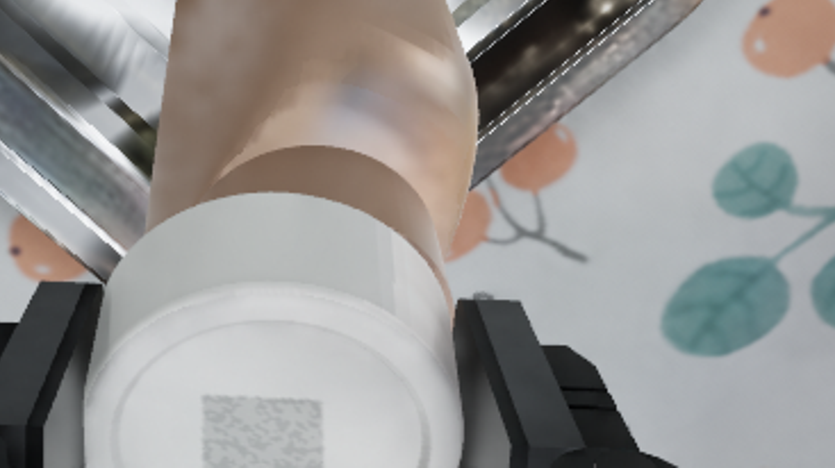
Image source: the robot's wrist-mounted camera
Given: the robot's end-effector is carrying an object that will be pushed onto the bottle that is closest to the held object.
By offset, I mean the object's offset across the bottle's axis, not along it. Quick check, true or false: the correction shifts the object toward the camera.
False

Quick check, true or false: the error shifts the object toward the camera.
True

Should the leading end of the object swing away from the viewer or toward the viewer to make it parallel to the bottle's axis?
away

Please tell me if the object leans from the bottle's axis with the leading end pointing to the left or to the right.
right

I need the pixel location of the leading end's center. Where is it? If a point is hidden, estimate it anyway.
[273, 340]

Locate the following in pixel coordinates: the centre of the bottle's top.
[316, 333]

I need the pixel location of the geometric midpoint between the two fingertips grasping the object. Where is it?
[276, 390]

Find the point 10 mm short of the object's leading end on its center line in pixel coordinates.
[271, 397]

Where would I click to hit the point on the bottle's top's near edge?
[310, 209]

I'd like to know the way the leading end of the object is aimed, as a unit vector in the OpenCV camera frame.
[0.00, -0.45, 0.89]

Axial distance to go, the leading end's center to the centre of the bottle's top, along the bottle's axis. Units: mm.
16 mm

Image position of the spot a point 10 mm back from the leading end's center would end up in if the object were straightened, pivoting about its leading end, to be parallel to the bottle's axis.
[275, 393]

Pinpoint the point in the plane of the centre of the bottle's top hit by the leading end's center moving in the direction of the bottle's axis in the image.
[271, 265]
